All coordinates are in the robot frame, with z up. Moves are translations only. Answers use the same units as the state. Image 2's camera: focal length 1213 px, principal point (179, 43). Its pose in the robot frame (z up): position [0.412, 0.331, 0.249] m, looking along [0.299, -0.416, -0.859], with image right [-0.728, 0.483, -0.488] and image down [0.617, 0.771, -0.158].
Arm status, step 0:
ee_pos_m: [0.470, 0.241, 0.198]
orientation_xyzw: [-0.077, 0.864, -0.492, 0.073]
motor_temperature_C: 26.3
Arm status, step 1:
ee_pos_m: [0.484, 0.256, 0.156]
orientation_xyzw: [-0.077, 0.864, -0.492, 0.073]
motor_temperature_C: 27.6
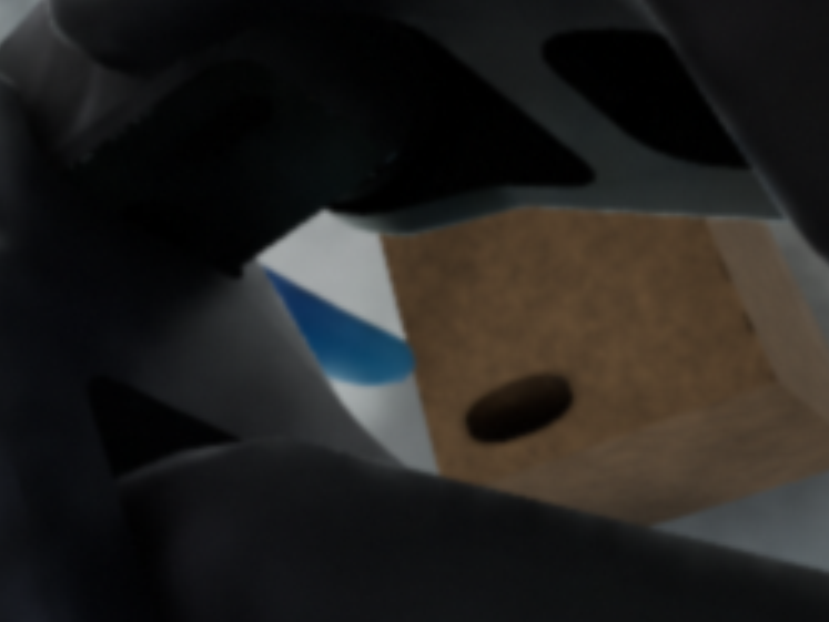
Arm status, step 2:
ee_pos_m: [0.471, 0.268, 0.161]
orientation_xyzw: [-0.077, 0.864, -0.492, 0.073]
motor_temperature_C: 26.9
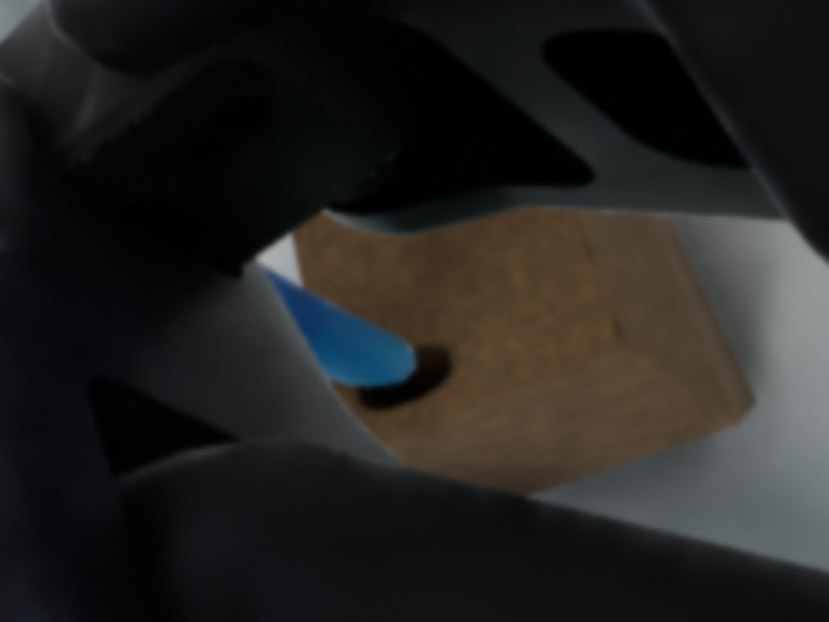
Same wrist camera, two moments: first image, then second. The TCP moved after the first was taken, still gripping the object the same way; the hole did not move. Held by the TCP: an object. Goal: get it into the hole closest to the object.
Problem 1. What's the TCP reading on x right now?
0.471
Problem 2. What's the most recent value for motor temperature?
26.9 C
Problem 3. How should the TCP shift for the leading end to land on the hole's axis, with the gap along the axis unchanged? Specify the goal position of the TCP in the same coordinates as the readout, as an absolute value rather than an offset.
[0.475, 0.263, 0.159]
